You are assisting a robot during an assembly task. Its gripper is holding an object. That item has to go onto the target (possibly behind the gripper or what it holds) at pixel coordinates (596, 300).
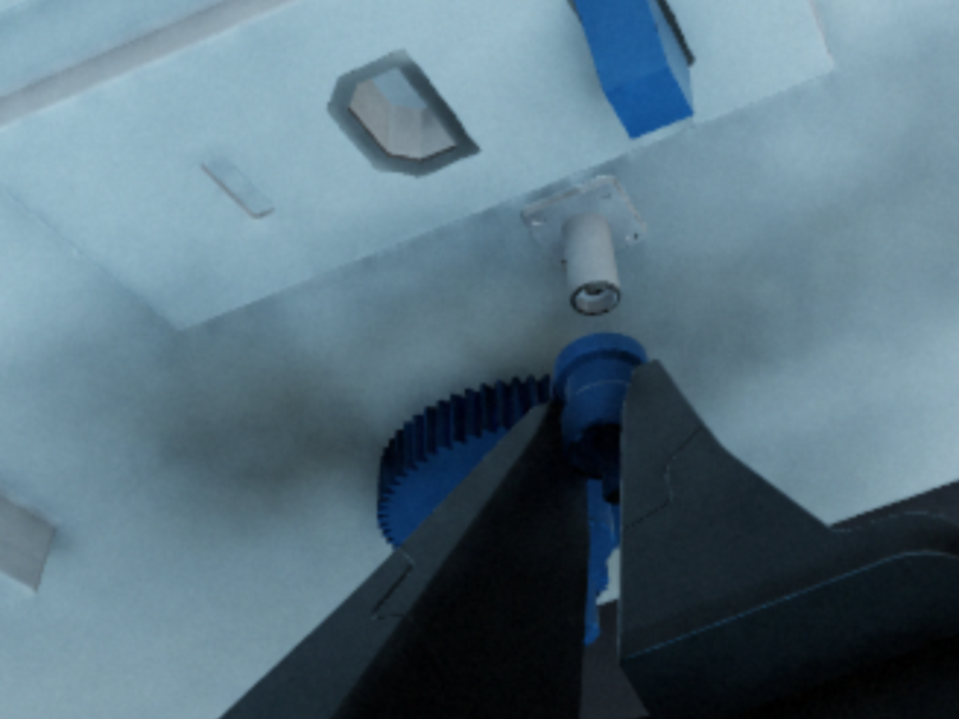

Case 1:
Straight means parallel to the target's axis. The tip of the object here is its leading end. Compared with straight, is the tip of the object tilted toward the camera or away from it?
The tip is tilted 7.7° away from the camera.
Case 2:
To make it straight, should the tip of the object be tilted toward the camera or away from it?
The tip should be tilted 7.7° toward the camera.
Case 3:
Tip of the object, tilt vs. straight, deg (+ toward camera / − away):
-7.7°
